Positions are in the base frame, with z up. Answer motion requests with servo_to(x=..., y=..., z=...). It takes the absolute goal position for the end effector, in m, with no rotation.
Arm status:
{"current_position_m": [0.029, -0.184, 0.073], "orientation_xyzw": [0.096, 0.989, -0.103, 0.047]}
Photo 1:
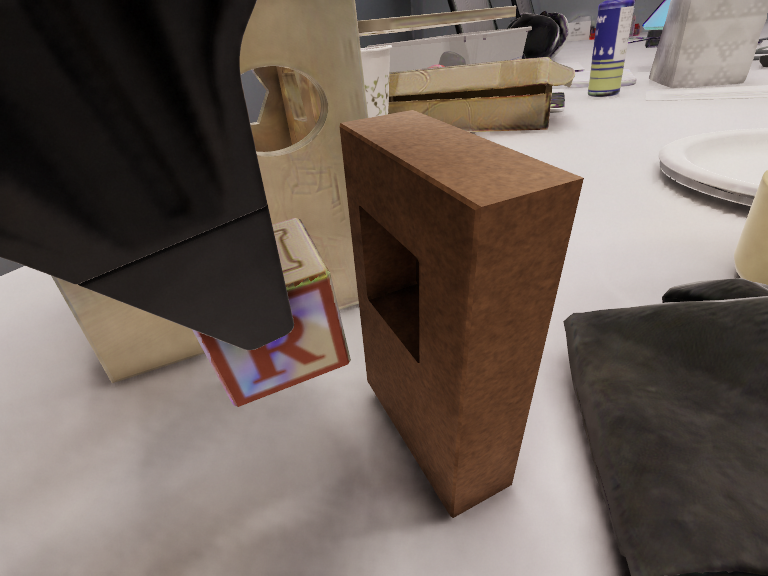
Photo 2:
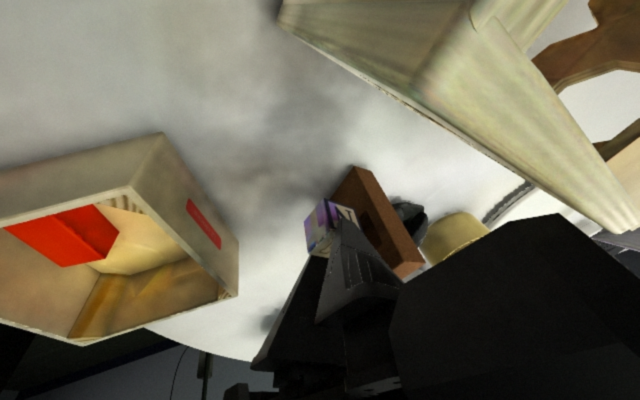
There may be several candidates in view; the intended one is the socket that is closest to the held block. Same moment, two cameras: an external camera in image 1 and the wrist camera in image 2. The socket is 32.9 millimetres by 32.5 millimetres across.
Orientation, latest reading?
[0.096, 0.989, -0.103, 0.047]

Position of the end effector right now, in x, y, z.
[0.029, -0.184, 0.073]
